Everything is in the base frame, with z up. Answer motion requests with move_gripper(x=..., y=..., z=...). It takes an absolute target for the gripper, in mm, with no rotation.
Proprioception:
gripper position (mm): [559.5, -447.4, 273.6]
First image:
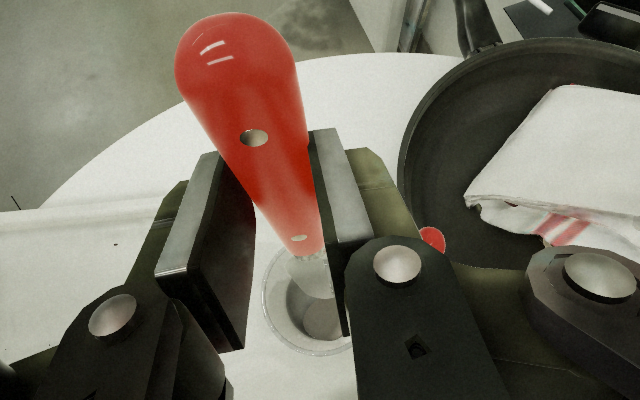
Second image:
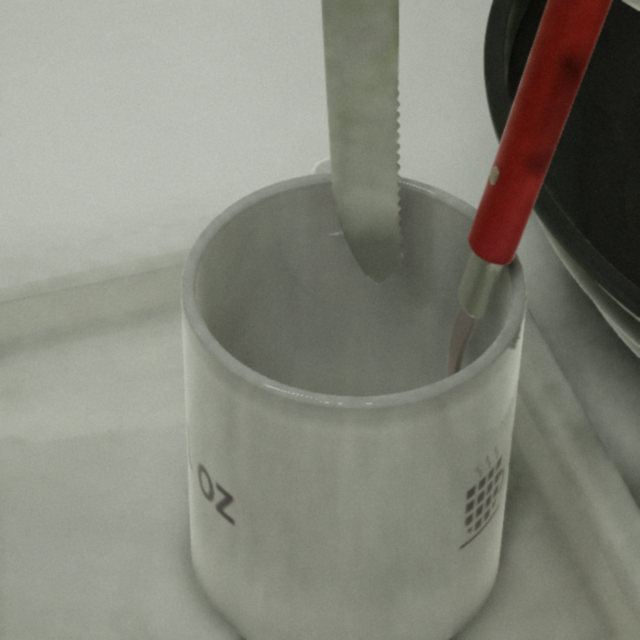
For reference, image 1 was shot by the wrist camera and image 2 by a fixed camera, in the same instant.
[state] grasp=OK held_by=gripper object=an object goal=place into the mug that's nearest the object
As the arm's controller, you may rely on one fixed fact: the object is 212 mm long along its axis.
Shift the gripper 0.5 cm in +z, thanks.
move_gripper(x=559.5, y=-447.4, z=278.6)
